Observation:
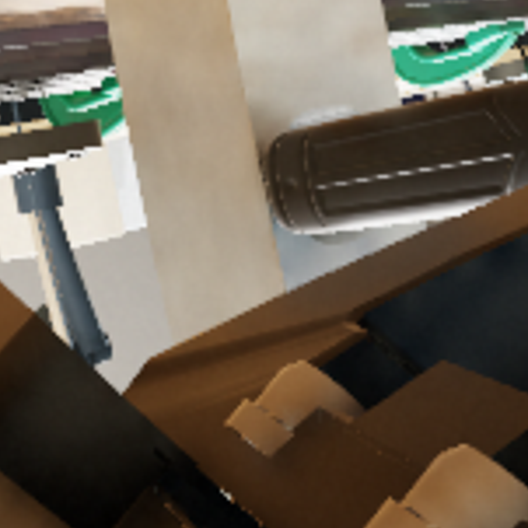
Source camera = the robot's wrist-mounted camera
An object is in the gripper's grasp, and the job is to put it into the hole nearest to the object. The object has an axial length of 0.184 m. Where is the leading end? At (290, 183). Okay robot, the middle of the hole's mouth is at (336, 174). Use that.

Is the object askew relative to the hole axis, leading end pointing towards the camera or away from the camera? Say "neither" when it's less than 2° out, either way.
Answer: neither
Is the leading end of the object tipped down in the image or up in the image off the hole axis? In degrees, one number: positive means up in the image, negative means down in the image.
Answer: 0
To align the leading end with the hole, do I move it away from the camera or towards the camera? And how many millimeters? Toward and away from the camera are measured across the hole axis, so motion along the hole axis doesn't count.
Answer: Away, 9.0 mm
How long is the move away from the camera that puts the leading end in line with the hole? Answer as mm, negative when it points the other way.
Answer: 9.0
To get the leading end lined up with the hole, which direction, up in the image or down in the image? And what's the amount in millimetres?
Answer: Up, 0.1 mm
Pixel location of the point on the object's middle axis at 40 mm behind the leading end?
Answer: (456, 154)
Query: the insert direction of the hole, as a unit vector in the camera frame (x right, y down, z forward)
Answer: [-0.67, 0.14, 0.73]
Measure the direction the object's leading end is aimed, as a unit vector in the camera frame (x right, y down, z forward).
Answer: [-0.69, 0.14, 0.71]
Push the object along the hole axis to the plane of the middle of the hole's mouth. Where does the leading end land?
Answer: (289, 183)
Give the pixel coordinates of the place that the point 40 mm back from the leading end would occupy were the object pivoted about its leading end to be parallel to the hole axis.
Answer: (451, 154)
